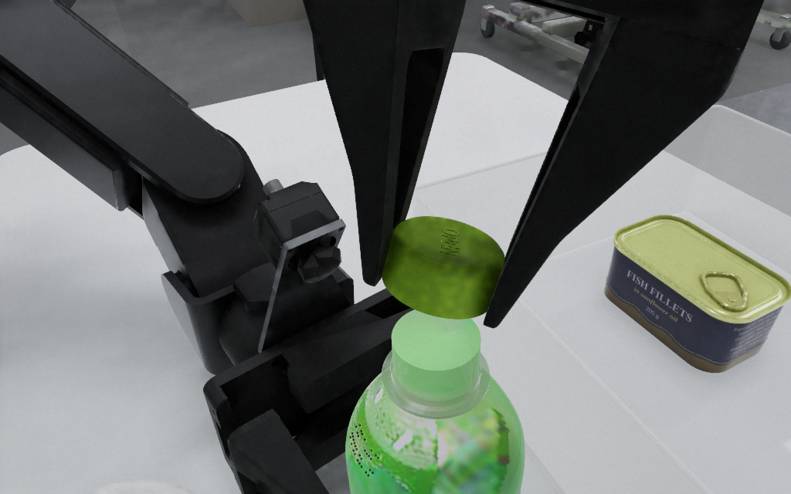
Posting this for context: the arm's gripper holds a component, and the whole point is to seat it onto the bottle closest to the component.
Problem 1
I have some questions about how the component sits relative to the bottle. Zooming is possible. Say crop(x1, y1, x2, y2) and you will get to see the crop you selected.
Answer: crop(290, 200, 530, 440)
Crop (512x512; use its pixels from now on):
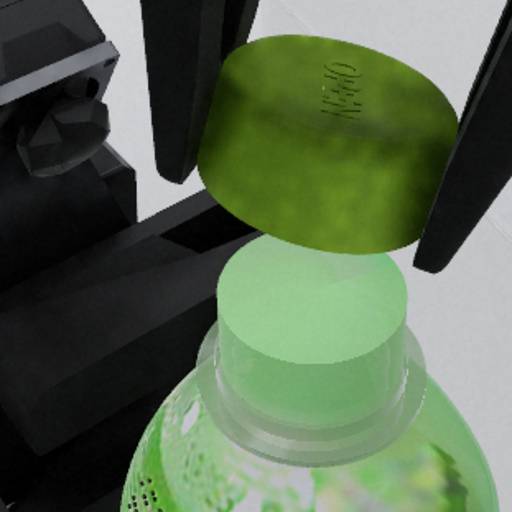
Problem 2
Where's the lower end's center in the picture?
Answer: [315, 182]
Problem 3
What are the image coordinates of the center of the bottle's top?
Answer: [311, 290]
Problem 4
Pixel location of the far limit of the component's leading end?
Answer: [312, 125]
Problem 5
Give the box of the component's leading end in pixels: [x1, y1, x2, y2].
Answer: [197, 120, 432, 254]
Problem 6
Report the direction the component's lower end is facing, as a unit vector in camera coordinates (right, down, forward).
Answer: [-0.21, 0.87, 0.45]
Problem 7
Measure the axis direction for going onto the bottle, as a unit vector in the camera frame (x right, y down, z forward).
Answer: [0.02, 0.80, 0.60]
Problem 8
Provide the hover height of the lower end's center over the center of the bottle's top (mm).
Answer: 19.5 mm
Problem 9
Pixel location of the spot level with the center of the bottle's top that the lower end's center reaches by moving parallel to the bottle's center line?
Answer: [312, 292]
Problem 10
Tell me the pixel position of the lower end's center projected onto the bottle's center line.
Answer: [314, 180]
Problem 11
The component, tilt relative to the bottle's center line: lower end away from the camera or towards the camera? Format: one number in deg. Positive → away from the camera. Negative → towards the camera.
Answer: -10.3
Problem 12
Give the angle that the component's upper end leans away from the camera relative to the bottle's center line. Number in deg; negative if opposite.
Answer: +10.3
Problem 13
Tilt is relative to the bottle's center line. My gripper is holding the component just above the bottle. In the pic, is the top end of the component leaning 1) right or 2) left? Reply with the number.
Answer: 1
